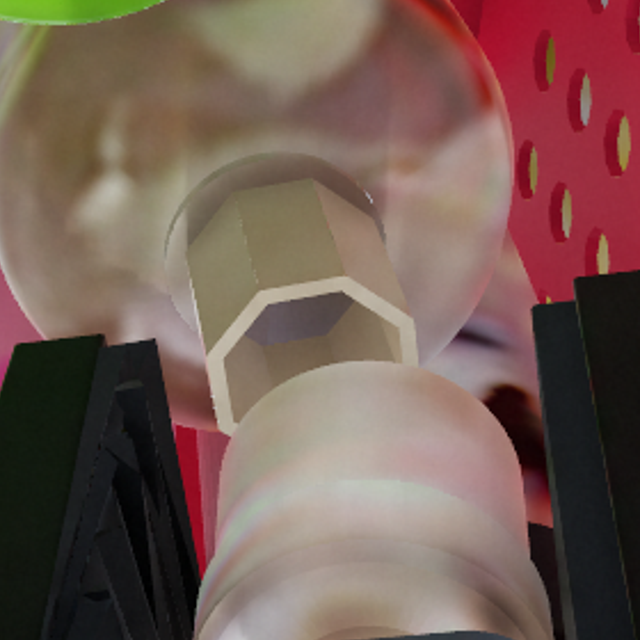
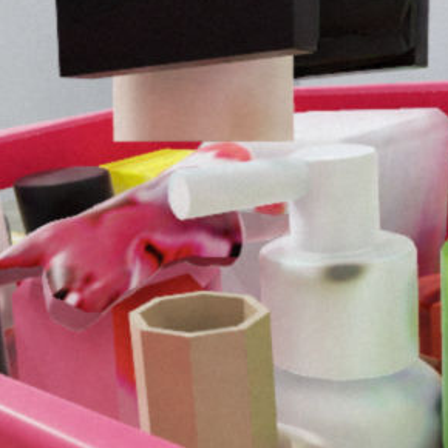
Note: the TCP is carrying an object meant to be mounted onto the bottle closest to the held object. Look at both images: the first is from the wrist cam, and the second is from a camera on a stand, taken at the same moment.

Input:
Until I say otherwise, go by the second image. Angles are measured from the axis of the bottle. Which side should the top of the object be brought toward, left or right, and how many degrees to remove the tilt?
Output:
Left, 6°

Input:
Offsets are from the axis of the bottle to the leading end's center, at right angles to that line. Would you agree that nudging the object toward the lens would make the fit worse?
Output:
Yes

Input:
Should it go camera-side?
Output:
No.

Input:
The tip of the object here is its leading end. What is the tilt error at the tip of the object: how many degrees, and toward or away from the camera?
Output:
9° toward the camera

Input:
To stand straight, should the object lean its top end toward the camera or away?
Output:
toward

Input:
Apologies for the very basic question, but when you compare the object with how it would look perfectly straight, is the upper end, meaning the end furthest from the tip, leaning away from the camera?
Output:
Yes

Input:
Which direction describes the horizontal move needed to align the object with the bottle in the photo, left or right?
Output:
Left

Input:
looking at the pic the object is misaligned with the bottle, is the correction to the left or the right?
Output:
to the left

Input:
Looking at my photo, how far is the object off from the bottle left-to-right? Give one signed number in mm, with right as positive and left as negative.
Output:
+2.6 mm
